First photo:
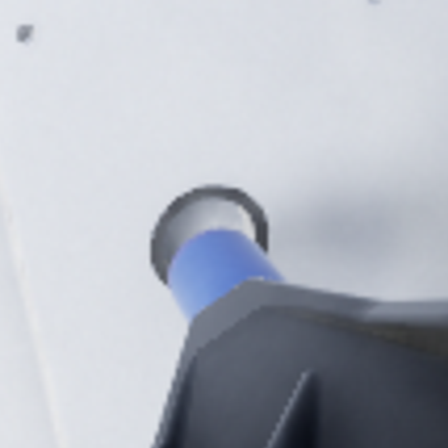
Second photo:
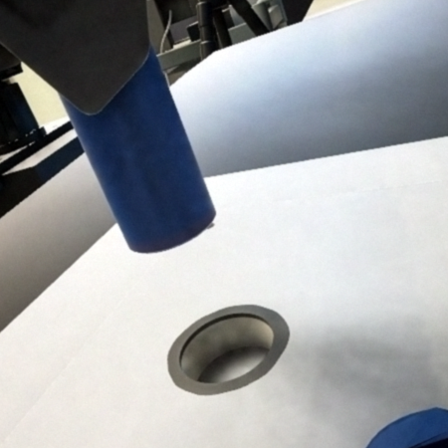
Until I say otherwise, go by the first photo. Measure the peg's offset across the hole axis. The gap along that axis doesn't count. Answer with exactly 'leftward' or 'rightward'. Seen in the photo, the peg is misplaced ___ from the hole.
leftward
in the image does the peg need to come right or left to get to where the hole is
right
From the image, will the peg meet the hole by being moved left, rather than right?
No
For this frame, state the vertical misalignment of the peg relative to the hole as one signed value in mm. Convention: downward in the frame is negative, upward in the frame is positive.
+3.4 mm
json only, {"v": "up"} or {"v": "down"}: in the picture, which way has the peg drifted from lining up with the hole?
{"v": "up"}
